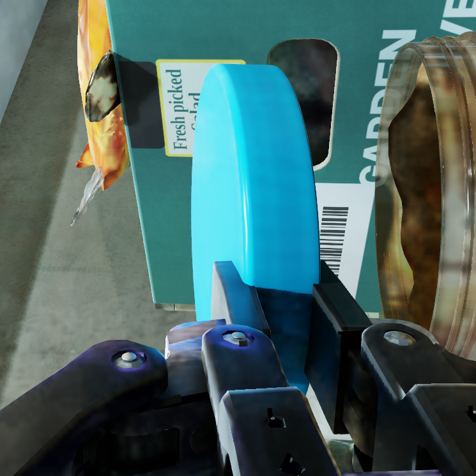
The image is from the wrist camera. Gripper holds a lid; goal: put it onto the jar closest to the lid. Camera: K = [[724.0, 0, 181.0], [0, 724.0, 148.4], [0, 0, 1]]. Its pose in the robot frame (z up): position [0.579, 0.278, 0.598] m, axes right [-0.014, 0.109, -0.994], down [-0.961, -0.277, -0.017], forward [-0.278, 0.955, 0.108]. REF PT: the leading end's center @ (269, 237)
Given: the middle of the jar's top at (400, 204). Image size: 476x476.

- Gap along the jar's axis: 33.5 mm
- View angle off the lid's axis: 77°
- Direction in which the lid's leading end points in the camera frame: [0.99, -0.01, 0.10]
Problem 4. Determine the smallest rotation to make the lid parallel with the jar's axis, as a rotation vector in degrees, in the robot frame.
[-12, -2, 0]
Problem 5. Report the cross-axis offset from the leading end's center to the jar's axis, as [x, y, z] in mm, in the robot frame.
[11.7, -3.2, 0.0]
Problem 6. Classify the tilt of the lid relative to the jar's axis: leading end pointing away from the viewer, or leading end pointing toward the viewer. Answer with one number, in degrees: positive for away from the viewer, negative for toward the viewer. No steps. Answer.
12
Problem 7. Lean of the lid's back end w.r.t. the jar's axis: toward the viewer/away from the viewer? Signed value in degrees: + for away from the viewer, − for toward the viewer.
-12
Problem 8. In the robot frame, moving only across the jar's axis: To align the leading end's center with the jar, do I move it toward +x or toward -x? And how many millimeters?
11.7 mm +x
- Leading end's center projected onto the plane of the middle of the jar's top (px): (395, 241)
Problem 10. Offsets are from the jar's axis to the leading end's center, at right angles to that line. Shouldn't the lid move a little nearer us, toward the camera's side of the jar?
Yes
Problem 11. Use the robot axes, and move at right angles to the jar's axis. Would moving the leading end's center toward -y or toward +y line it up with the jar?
-y
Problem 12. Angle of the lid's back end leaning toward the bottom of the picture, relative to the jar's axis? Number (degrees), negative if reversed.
3
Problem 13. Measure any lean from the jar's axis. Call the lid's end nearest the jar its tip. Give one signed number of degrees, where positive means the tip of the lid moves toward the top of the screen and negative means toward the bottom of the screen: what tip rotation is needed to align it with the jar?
-3
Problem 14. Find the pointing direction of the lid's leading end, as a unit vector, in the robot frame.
[-0.03, 0.21, -0.98]
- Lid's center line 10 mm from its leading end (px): (233, 238)
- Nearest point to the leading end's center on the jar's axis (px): (270, 201)
